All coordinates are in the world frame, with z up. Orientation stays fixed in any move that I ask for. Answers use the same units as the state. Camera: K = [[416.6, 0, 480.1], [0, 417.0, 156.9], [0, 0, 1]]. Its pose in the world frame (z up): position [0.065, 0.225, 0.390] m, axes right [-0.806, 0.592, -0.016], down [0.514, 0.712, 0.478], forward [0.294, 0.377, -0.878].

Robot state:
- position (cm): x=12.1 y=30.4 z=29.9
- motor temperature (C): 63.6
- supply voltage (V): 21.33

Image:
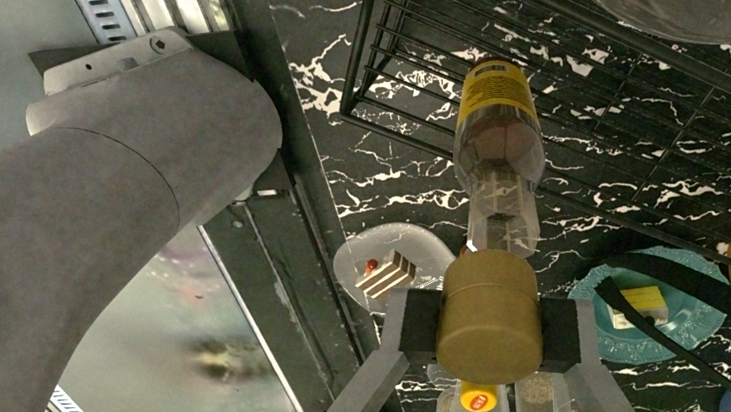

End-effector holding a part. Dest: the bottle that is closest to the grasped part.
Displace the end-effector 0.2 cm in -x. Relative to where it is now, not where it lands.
x=-0.2 y=0.0 z=0.0
